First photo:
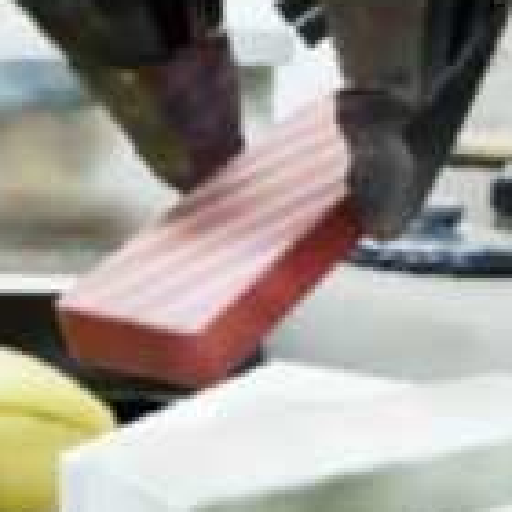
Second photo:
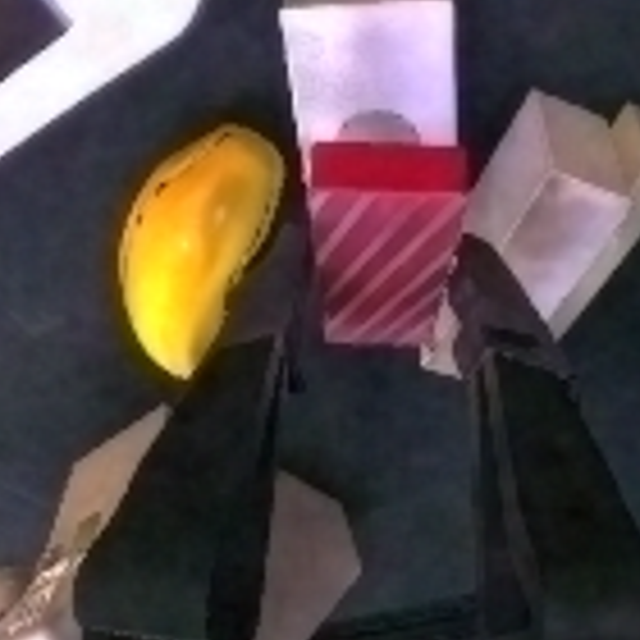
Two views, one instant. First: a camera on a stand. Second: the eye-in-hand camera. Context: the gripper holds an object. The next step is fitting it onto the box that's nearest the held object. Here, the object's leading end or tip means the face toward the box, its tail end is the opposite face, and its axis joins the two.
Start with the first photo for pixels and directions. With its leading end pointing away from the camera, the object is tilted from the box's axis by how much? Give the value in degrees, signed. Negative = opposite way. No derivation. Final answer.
+21
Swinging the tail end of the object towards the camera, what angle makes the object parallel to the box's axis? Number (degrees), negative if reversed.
-21
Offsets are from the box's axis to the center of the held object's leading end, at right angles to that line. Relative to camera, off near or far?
Near
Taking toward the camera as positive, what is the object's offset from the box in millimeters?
3 mm
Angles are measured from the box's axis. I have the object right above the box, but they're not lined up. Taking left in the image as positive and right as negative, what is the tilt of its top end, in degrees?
12°
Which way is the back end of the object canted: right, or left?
It's canted left.
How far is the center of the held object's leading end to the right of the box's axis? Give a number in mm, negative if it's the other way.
+1
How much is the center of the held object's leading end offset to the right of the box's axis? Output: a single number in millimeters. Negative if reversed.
+1
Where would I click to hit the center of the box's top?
(274, 410)
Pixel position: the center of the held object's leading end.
(285, 237)
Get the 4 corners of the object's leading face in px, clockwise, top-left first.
(68, 358), (335, 131), (460, 145), (211, 395)
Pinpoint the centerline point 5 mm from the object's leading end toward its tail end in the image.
(279, 208)
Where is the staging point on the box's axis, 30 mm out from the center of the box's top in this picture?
(282, 227)
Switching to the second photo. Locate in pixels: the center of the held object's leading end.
(383, 242)
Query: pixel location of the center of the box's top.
(378, 148)
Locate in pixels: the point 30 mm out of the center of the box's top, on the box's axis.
(372, 235)
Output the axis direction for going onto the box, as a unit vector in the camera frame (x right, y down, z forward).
[0.03, -0.63, 0.78]
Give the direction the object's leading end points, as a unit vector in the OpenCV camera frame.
[0.02, -0.89, 0.46]
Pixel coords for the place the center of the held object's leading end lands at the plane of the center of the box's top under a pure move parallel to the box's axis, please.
(388, 158)
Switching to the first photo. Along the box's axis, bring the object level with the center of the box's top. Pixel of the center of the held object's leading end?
(277, 417)
